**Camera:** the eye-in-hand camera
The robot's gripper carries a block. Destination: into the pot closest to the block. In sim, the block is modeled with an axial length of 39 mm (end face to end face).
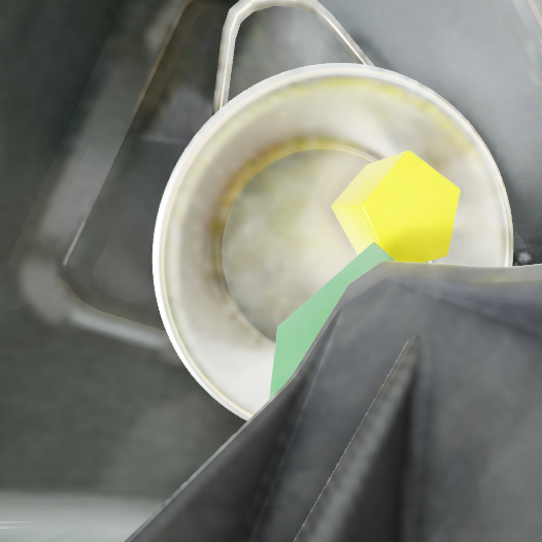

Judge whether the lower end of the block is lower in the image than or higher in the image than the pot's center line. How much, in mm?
lower, 4.8 mm
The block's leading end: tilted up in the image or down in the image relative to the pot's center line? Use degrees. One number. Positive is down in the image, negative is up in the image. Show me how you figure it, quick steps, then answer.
Leading end at (353, 312)
10 mm back along its center line: (360, 326)
If it were straight, that would be at (364, 322)
The difference has a component of 2.7 px down in the image
At about 3.23 px/mm, that's 2.7 / 3.23 = 0.8 mm
Its tail end leans asin(0.8 / 10) = 5° that way, so its leading end points up in the image
Answer: -5
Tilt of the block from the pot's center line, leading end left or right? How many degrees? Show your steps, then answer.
Leading end at (353, 312)
10 mm back along its center line: (360, 326)
If it were straight, that would be at (364, 322)
The difference has a component of 4.6 px left
At about 3.35 px/mm, that's 4.6 / 3.35 = 1.4 mm
Its tail end leans asin(1.4 / 10) = 8° that way, so its leading end points right
Answer: right, 8°
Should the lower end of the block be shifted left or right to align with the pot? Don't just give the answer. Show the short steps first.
Leading end at (353, 312), pot at (381, 290)
Gap along the axis ≈ 4.2 mm
Pushed straight in, it lands at (349, 308)
Its miss has a component of 32.4 px left
Scale that way ≈ 2.85 px/mm
Offset = 32.4 / 2.85 = 11.4 mm
Answer: right
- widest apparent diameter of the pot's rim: 362 px
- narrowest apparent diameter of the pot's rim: 337 px
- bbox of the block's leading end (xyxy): [276, 240, 421, 373]
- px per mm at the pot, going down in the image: 2.9
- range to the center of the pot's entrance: 9.8 cm
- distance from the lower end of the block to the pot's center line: 12.3 mm
